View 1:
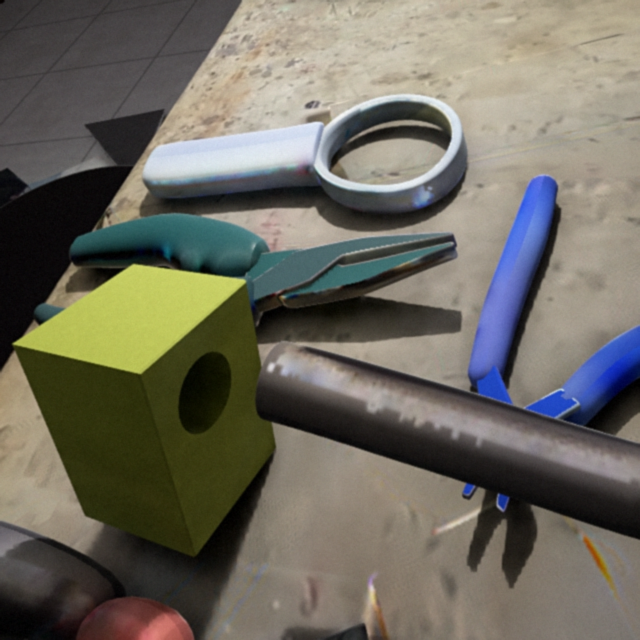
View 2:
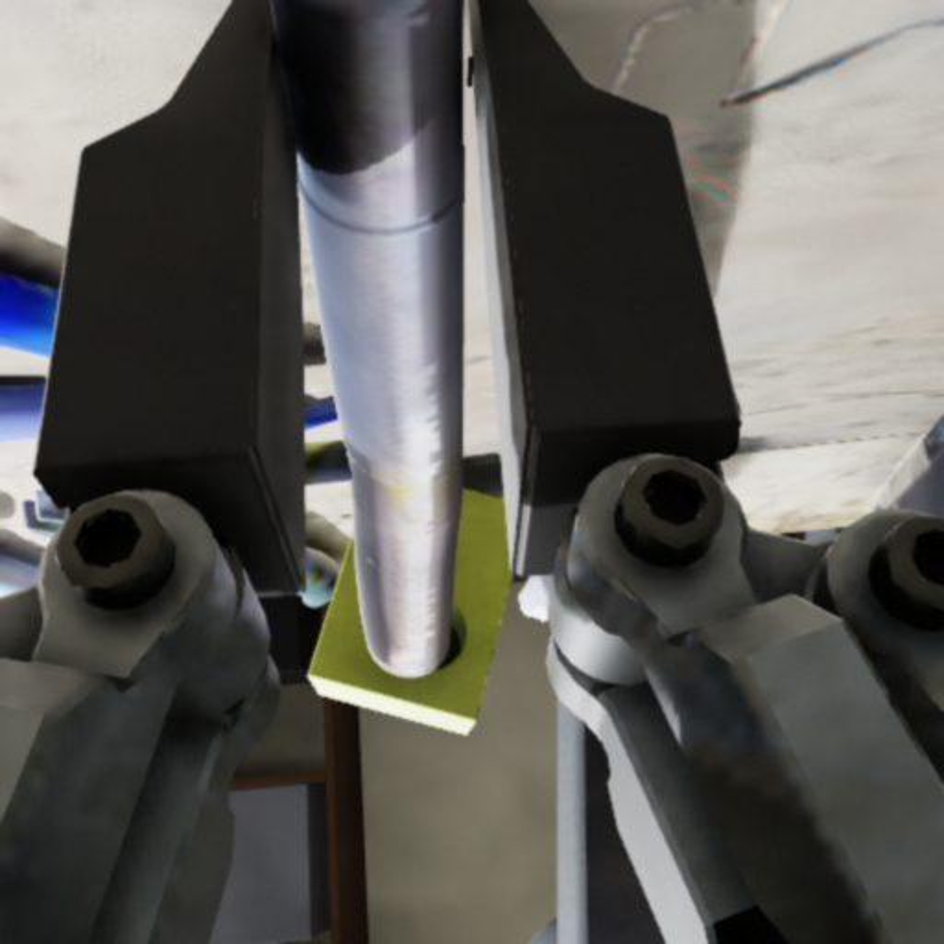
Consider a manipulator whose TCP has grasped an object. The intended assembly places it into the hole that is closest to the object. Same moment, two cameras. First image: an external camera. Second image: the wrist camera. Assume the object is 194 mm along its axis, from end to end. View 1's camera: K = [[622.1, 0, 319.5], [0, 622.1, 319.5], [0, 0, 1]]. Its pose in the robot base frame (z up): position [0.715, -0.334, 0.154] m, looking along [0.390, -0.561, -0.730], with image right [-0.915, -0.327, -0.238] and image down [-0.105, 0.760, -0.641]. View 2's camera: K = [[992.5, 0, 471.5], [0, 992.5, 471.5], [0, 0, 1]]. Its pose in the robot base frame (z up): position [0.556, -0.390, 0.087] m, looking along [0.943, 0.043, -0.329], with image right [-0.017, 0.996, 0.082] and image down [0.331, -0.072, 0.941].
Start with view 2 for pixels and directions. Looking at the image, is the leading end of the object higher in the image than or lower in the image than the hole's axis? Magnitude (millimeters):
Lower, 6 mm
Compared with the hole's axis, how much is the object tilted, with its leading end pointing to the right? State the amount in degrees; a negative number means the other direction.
2
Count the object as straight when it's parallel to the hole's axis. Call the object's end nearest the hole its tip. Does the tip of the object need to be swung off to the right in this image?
No.
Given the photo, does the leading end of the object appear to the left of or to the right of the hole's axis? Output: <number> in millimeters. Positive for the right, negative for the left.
-4
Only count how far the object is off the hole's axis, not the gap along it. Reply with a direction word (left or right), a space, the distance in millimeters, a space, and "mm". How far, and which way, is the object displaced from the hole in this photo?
left 4 mm
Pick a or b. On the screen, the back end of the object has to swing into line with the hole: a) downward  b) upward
a
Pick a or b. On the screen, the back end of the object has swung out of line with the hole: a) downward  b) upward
b
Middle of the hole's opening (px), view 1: [206, 393]
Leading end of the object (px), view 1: [272, 379]
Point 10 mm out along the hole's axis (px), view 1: [242, 401]
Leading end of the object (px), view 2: [408, 639]
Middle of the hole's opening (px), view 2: [424, 629]
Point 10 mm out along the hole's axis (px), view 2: [425, 621]
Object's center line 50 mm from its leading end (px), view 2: [404, 545]
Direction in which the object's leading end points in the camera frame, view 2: [-0.04, 0.48, 0.88]
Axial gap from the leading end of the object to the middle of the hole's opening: 17 mm
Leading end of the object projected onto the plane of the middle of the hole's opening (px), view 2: [408, 652]
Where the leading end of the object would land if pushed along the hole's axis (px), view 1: [206, 365]
